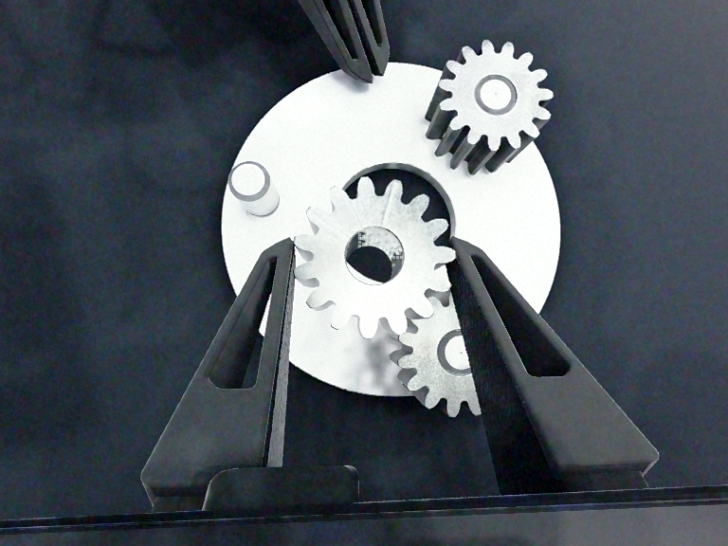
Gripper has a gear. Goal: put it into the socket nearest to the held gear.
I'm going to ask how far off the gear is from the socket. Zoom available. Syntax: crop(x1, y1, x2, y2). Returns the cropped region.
crop(80, 110, 500, 530)
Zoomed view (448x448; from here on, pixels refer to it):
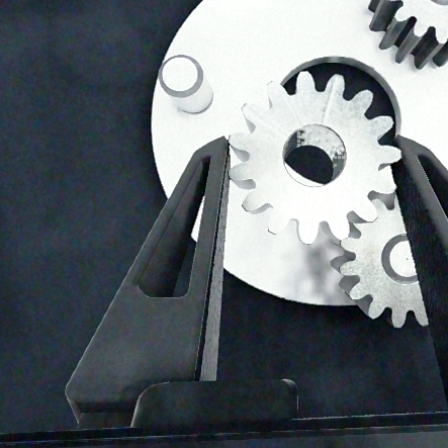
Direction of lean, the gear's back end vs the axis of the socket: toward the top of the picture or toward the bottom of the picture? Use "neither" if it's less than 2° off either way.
neither
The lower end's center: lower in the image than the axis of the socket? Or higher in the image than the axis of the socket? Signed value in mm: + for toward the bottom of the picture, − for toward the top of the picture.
22.9
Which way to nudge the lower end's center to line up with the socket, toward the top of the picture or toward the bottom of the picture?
Up
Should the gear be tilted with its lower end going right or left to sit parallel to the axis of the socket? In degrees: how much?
0°
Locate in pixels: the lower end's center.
(308, 169)
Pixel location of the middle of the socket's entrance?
(335, 119)
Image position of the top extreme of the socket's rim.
(335, 55)
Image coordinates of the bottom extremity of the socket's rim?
(336, 186)
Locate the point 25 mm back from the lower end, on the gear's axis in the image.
(314, 156)
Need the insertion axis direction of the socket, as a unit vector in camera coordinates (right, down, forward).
[-0.05, 0.11, 0.99]
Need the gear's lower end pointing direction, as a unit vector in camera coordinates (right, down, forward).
[-0.05, 0.12, 0.99]
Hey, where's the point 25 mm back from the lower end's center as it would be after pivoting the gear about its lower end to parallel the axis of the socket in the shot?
(314, 157)
